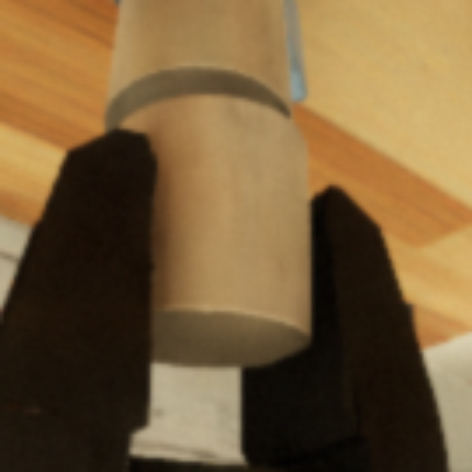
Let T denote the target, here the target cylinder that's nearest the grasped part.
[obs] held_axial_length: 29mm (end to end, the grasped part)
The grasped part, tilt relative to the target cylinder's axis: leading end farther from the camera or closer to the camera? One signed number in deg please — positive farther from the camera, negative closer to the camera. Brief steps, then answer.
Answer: If it were straight, the grasped part would be seen about 53° from end-on
It's seen about 59° from end-on
Its tail end leans 59 - 53 = 6° farther from the camera, so its leading end points closer to the camera
Answer: -6

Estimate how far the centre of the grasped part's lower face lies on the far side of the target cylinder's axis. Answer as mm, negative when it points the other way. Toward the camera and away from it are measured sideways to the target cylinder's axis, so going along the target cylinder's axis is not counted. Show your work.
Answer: Leading end at (210, 148), target cylinder at (198, 132)
Gap along the axis ≈ 3.2 mm
Pushed straight on, it lands at (210, 131)
Its miss has a component of 1.3 px closer to the camera
Scale that way ≈ 4.15 px/mm
Offset = 1.3 / 4.15 = 0.3 mm
Answer: -0.3

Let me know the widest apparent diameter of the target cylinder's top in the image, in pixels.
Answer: 189 px

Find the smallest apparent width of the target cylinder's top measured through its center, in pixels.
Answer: 119 px

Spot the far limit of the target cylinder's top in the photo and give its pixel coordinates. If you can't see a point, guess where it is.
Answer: (197, 186)

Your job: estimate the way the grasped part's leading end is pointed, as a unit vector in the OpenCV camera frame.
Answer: [0.08, -0.89, 0.44]

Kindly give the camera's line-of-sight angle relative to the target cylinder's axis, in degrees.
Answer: 52°

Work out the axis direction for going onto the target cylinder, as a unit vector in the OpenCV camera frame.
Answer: [0.08, -0.84, 0.53]

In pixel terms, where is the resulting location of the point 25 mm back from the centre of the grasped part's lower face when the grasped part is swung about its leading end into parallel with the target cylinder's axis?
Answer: (205, 305)

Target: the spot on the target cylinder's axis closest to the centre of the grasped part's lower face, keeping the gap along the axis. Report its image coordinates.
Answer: (198, 149)
